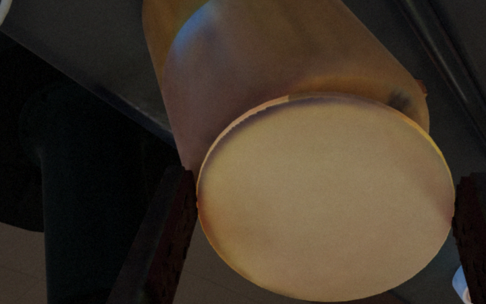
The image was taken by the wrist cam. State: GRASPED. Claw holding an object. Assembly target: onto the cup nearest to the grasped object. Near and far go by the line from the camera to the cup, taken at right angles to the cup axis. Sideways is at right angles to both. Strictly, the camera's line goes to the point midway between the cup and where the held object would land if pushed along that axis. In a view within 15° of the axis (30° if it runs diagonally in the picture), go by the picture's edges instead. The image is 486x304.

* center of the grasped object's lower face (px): [320, 206]
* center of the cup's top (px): [322, 181]
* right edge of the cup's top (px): [424, 126]
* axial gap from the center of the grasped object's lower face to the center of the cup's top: 17.8 mm
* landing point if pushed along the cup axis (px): [298, 165]
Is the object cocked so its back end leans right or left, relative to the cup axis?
left
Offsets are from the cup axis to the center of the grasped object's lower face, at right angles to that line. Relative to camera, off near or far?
Near
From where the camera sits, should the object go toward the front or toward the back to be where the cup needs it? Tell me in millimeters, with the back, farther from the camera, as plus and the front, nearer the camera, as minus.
+12.3 mm
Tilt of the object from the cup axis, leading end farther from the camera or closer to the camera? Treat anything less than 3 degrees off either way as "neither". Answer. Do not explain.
farther
